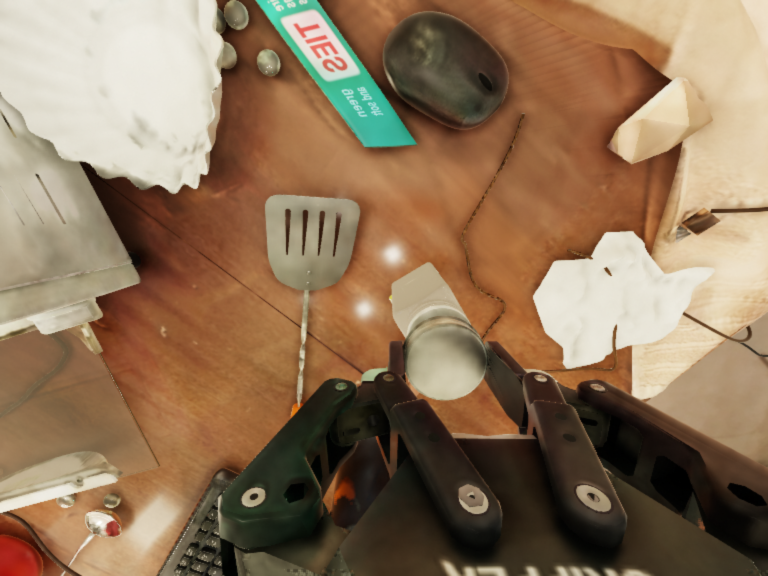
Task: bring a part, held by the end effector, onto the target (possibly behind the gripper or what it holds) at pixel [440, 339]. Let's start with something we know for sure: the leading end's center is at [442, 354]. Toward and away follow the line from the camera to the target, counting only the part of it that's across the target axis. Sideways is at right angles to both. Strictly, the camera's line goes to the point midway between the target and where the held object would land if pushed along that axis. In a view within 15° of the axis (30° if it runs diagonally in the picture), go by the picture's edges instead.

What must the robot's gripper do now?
Tilt the part's back end 2 degrees to the far side, pivoting on its leading end. Shift the part 2 mm right and 2 mm to the near side. Then push it straight on.
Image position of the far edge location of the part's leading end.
[456, 388]
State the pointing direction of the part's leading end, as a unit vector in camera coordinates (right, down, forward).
[0.01, -0.22, 0.98]
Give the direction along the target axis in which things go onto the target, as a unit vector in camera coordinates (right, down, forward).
[0.00, -0.26, 0.97]
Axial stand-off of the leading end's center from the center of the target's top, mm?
13 mm
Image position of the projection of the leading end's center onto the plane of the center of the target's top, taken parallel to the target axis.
[438, 343]
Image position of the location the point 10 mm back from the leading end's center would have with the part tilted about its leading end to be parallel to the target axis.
[446, 363]
